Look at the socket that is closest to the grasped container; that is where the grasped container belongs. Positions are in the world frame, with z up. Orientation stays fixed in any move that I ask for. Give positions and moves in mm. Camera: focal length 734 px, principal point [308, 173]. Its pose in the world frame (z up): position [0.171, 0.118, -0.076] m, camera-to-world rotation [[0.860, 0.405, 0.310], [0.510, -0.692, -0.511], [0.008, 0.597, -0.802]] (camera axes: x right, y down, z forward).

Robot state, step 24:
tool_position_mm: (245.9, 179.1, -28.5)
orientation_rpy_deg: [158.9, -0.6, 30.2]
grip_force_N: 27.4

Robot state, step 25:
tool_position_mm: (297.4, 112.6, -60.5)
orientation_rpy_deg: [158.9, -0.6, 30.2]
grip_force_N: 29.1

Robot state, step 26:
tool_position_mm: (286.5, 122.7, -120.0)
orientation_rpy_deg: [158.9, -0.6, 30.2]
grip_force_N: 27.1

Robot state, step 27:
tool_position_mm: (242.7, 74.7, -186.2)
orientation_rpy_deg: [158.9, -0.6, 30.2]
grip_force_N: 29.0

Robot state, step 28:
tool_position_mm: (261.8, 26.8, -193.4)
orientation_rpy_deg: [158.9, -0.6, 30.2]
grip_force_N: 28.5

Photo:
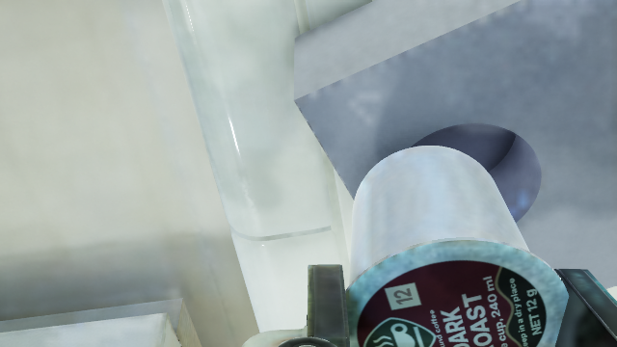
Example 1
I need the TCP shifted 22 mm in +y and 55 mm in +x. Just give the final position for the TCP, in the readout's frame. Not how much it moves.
(316.8, 48.8, -193.4)
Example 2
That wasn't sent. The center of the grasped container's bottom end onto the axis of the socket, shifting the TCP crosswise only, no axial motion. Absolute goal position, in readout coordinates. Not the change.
(276.6, 29.0, -193.4)
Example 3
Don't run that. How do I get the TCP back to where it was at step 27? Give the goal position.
(242.7, 74.7, -186.2)
